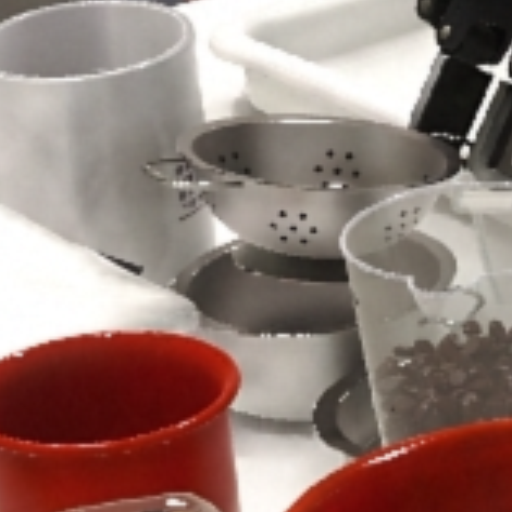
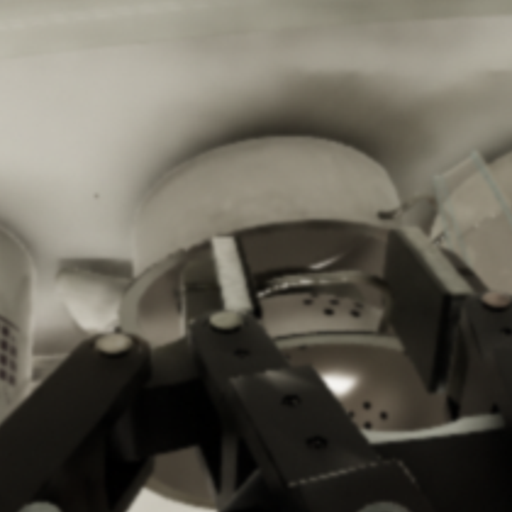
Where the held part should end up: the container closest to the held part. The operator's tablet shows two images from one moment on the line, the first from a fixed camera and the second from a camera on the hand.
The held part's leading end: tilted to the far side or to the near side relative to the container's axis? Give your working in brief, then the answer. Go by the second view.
If it were straight, the held part would be seen about 65° from end-on
It's seen about 54° from end-on
Its rear end leans 65 - 54 = 11° to the near side, so its leading end points to the far side
Answer: Far side
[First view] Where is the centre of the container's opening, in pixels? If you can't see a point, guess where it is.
[314, 277]
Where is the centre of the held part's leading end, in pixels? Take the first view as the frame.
[311, 262]
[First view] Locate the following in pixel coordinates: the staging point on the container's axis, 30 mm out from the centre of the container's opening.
[305, 198]
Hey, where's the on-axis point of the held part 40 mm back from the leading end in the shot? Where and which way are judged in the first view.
[318, 152]
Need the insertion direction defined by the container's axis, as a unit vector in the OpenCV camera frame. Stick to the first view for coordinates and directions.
[0.12, 0.90, 0.42]
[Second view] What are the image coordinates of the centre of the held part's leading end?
[278, 327]
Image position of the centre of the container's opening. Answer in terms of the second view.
[278, 311]
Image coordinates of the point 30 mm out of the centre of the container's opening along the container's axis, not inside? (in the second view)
[290, 400]
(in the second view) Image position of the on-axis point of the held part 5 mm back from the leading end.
[280, 340]
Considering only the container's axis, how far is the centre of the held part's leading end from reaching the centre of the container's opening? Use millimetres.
5.6 mm
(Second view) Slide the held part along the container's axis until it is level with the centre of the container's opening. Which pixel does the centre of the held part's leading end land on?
[276, 311]
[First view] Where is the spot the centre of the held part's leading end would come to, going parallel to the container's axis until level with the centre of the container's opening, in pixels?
[313, 276]
